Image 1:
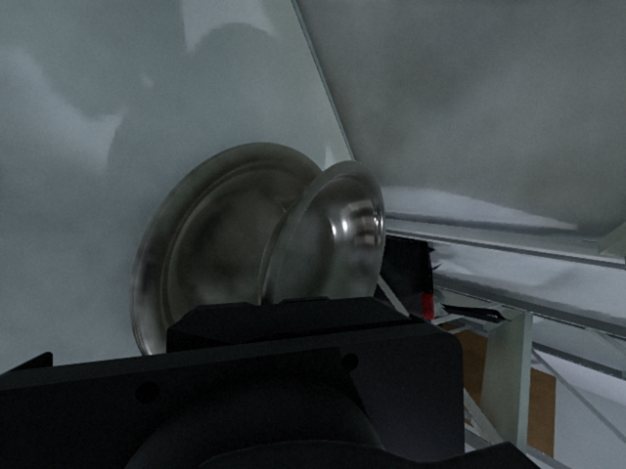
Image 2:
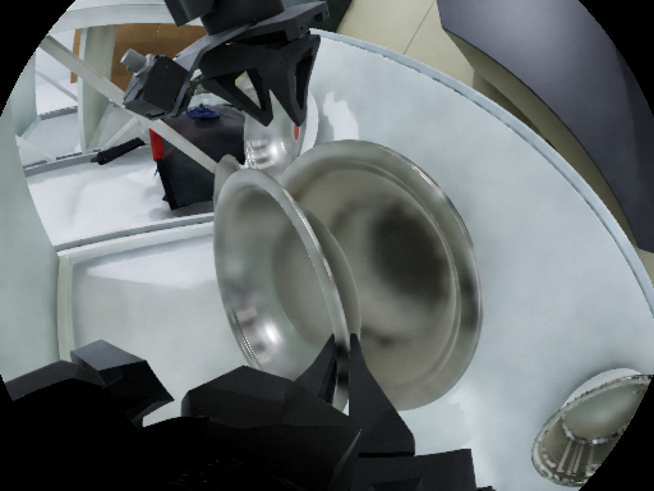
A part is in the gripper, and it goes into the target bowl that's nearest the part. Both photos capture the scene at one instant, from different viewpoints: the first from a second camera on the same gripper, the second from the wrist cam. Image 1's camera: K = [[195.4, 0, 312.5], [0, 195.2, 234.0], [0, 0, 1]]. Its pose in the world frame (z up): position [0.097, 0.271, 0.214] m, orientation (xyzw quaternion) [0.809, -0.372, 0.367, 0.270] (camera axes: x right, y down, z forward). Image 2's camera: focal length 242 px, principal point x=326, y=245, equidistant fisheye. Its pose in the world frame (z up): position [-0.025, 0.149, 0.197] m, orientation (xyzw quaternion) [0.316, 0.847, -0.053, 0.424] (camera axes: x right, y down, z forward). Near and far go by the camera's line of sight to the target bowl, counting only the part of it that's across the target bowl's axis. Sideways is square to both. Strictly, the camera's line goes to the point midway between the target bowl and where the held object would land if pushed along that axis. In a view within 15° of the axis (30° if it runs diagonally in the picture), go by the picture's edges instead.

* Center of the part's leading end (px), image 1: x=305, y=260
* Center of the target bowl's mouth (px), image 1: x=284, y=267
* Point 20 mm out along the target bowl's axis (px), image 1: x=297, y=272
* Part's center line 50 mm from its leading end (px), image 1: x=342, y=272
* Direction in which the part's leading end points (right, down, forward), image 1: [-0.79, -0.17, 0.59]
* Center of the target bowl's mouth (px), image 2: x=333, y=292
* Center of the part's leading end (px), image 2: x=307, y=288
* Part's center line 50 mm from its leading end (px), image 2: x=260, y=303
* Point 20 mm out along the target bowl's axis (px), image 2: x=315, y=300
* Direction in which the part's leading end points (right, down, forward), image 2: [0.75, -0.17, 0.64]
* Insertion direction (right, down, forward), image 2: [0.75, -0.18, 0.64]
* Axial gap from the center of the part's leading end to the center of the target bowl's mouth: 6.4 mm
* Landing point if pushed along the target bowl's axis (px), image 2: x=312, y=286
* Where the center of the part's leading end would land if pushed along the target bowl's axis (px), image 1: x=301, y=258
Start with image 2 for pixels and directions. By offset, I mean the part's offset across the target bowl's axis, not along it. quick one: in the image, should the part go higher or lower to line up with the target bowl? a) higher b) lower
b
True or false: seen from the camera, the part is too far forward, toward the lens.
False
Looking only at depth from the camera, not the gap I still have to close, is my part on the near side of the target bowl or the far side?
It's on the far side.
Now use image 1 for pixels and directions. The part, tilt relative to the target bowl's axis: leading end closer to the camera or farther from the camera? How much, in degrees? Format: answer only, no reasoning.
0 degrees
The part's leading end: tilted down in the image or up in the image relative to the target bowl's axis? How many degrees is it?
Up, 1 degree
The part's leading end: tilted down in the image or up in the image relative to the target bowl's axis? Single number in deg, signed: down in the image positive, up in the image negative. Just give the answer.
-1
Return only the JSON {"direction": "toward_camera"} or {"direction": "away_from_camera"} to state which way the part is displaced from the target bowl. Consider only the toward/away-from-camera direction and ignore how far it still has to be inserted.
{"direction": "away_from_camera"}
